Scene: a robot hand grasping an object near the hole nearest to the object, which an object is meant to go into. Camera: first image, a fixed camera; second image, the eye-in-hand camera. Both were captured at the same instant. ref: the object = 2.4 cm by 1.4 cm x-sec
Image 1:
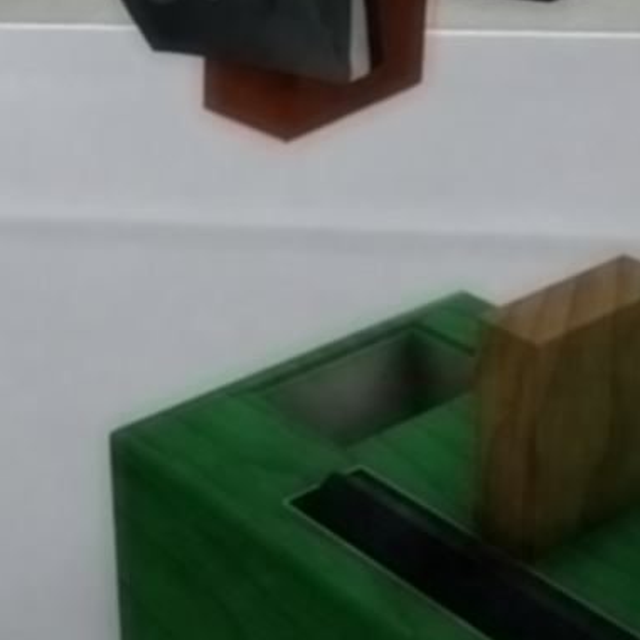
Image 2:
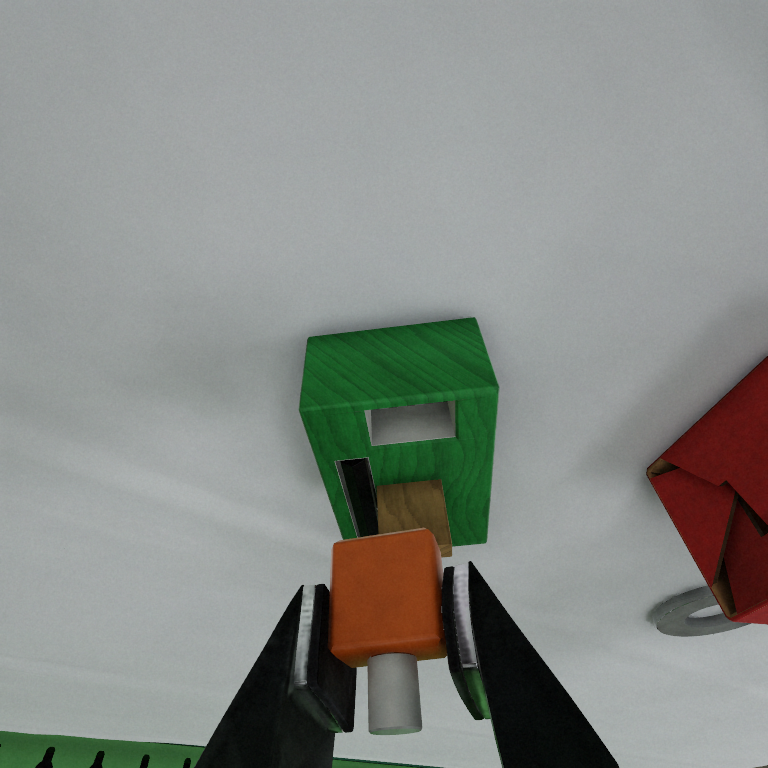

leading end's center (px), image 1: (313, 104)
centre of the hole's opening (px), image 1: (381, 379)
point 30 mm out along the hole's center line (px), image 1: (380, 141)
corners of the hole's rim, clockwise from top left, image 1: (249, 389), (413, 321), (511, 369), (344, 446)
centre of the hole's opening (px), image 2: (411, 426)
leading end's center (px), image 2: (386, 542)
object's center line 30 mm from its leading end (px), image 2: (393, 693)
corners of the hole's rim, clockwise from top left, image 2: (363, 411), (456, 401), (456, 439), (370, 448)
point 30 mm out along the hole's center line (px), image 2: (422, 516)
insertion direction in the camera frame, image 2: [-0.05, -0.68, 0.74]
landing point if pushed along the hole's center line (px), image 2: (380, 428)
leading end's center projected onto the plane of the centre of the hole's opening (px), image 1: (317, 403)

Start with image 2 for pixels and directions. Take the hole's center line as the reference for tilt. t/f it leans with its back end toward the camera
false

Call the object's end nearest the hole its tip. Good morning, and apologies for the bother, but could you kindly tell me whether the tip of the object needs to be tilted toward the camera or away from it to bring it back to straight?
Away

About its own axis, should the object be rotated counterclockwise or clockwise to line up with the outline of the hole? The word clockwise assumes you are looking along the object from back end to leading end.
clockwise

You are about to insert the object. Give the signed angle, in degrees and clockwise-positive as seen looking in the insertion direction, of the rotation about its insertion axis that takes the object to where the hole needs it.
+8°

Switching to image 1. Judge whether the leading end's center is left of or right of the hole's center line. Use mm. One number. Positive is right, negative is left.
-7

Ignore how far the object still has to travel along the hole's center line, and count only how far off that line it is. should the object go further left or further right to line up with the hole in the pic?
further right
